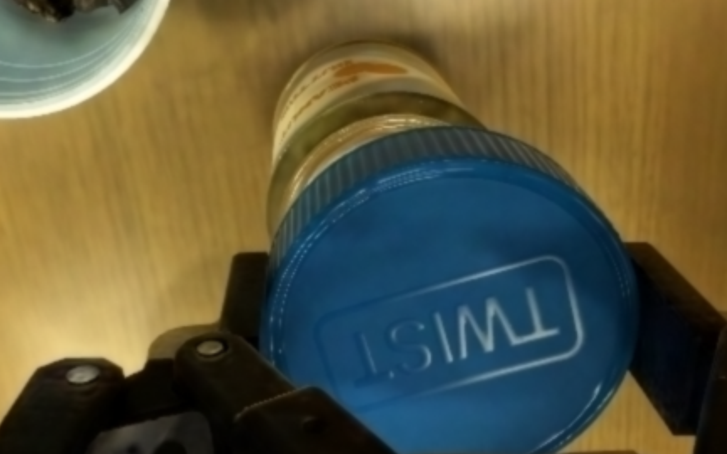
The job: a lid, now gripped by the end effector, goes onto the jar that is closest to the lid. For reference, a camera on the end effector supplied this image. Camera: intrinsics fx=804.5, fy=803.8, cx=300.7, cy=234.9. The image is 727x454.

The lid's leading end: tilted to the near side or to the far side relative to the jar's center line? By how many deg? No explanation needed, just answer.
0 deg

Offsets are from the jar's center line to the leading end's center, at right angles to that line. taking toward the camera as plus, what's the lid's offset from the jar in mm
+9.9 mm

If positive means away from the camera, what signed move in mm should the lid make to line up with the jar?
+9.9 mm

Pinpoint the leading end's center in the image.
(435,292)

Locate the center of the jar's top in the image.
(400,246)

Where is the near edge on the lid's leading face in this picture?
(383,135)

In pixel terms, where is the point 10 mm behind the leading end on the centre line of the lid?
(442,314)

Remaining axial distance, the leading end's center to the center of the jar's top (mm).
48.9 mm

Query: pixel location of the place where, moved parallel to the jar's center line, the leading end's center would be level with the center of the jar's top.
(405,209)
